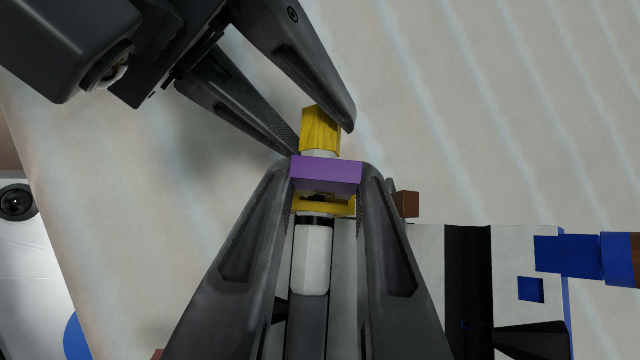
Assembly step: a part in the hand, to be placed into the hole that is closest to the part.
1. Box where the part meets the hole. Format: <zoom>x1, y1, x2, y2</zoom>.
<zoom>290, 110, 450, 270</zoom>
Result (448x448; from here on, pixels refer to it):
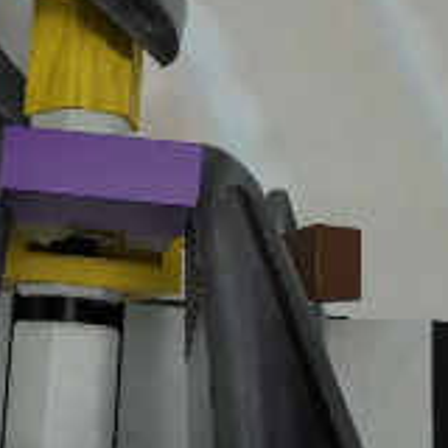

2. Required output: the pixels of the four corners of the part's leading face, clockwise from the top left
[29, 221], [165, 235], [164, 251], [27, 237]

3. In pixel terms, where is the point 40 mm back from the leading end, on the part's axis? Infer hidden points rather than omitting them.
[100, 171]

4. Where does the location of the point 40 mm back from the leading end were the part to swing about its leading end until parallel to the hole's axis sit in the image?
[197, 197]

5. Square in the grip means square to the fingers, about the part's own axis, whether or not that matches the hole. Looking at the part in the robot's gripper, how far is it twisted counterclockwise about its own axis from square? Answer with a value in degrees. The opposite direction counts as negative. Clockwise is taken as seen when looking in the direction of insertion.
-1.3

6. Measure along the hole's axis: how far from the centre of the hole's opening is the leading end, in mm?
6.0 mm

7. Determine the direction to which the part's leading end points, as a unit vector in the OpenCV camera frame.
[0.00, 0.24, 0.97]

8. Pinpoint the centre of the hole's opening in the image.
[96, 243]

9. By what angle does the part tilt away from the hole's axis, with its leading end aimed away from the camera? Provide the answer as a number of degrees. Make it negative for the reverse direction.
14.5

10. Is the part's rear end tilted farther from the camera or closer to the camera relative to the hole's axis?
closer

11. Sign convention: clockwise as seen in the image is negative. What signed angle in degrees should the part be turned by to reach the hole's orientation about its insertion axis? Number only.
2.2

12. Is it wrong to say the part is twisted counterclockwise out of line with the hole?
Yes

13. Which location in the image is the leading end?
[96, 236]

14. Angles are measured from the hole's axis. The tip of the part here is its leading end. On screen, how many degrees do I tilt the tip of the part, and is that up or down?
10.2°, up

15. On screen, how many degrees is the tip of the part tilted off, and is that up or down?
10.2°, down

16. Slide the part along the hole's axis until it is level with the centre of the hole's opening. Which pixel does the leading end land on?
[85, 241]

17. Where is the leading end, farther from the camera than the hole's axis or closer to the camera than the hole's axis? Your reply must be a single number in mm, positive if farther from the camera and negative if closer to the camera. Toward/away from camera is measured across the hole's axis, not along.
-1.7

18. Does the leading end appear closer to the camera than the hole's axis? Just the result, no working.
yes

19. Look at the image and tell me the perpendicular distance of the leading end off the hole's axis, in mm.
2.0 mm
